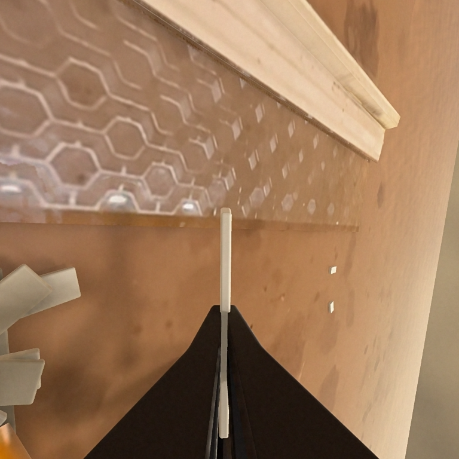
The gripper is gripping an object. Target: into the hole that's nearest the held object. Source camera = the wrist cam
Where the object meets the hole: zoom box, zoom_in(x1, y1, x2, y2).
zoom_in(130, 279, 310, 459)
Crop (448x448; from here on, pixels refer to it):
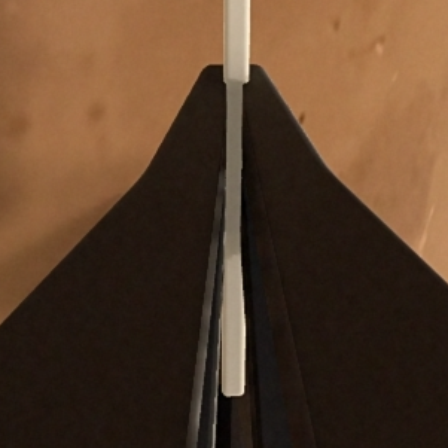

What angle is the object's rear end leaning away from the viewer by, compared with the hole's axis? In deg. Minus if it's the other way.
-3

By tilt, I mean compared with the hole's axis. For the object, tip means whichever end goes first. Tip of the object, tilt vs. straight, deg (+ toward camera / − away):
-3°

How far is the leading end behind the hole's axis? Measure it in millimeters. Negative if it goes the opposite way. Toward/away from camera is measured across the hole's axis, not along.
+3

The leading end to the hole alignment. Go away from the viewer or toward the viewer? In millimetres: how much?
3 mm toward

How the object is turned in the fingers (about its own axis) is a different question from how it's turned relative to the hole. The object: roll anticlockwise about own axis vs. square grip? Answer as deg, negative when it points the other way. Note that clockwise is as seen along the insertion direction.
0

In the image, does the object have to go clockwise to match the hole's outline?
No.
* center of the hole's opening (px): (221, 423)
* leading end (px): (232, 365)
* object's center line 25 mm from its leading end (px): (234, 228)
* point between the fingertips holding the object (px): (232, 96)
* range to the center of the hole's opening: 14.4 cm
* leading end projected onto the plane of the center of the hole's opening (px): (231, 406)
